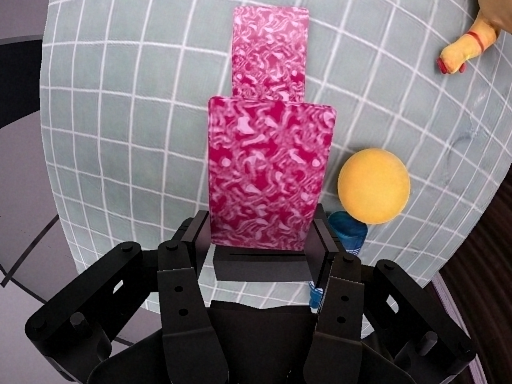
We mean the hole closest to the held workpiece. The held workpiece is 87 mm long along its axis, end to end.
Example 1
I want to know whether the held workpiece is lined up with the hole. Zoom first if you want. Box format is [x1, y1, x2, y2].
[170, 70, 430, 330]
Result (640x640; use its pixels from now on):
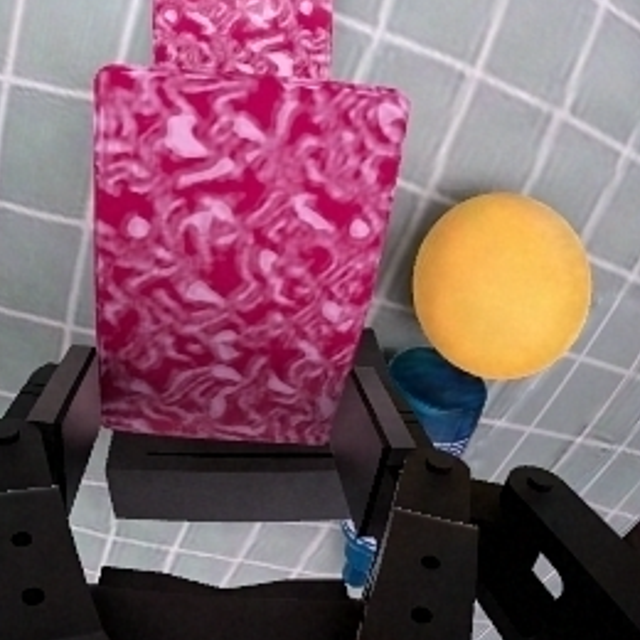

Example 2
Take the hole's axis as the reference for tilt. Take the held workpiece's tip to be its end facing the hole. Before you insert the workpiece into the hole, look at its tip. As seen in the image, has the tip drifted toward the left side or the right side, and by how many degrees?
The left side, 5 degrees

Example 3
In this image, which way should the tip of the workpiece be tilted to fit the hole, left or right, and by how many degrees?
Right, 5 degrees

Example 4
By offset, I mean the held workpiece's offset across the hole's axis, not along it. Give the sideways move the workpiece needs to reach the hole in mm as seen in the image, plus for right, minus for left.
+7.7 mm

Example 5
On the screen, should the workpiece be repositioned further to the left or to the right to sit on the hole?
It should be repositioned further to the right.

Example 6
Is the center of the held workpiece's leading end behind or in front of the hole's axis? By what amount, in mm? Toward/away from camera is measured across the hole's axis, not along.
In front, 18.3 mm
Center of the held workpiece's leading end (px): [215, 439]
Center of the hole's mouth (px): [243, 454]
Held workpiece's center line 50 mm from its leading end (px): [236, 260]
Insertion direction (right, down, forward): [0.00, 0.85, 0.53]
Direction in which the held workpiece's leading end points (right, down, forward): [-0.08, 0.85, 0.53]
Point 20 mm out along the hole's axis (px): [245, 406]
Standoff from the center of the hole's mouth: 25.5 mm
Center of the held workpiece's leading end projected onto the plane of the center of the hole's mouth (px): [215, 501]
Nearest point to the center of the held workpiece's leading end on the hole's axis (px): [246, 391]
